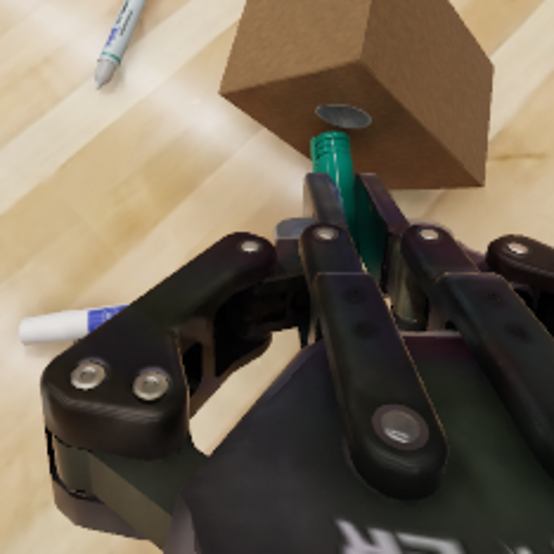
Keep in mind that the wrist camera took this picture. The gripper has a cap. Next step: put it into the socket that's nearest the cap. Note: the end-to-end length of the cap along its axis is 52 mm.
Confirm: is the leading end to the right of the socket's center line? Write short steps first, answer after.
Leading end at [329, 138], socket at [342, 116]
Gap along the axis ≈ 4.6 mm
Pushed straight in, it lands at [332, 126]
Its miss has a component of 8.2 px to the left
Scale that way ≈ 3.0 px/mm
Offset = 8.2 / 3.0 = 2.7 mm
Final answer: no

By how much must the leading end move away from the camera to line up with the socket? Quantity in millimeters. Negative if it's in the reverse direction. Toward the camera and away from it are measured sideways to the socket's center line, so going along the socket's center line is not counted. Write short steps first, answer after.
Leading end at [329, 138], socket at [342, 116]
Gap along the axis ≈ 4.6 mm
Pushed straight in, it lands at [332, 126]
Its miss has a component of 12.0 px further from the camera
Scale that way ≈ 1.32 px/mm
Offset = 12.0 / 1.32 = 9.1 mm
Final answer: -9.1

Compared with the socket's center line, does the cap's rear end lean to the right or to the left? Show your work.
Leading end at [329, 138]
10 mm back along its center line: [332, 165]
If it were straight, that would be at [324, 165]
The difference has a component of 8.3 px to the right
At about 3.02 px/mm, that's 8.3 / 3.02 = 2.7 mm
Its rear end leans asin(2.7 / 10) = 16° that way, so its leading end points to the left
Final answer: right
